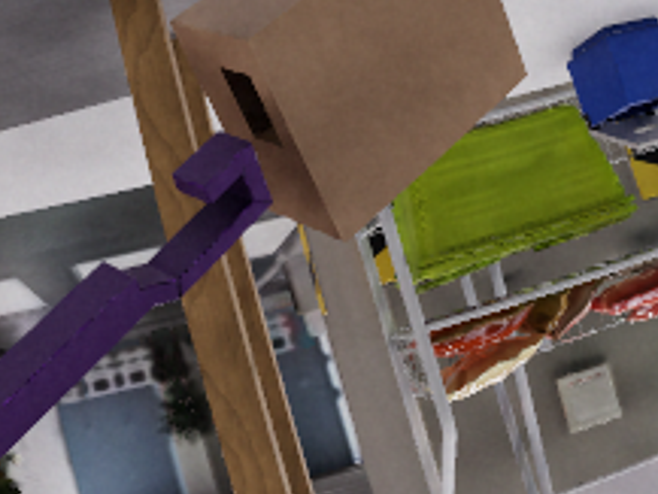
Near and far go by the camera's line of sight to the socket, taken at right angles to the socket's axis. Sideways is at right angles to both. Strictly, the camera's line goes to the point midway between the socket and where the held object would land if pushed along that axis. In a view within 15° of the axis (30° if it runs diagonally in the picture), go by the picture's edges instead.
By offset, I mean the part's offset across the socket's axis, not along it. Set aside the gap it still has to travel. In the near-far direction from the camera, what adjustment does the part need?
Move it farther from the camera.
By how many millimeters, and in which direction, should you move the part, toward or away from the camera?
2.8 mm away from the camera
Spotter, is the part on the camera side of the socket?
Yes
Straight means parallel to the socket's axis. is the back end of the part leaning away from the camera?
no
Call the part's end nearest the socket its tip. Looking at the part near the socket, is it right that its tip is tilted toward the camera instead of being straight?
No
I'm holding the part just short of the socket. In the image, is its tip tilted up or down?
Up
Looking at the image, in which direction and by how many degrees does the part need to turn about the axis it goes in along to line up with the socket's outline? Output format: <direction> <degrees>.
counterclockwise 11
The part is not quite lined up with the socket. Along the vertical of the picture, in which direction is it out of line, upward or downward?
Downward
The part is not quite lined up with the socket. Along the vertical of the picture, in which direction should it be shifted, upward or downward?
Upward
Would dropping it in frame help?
No
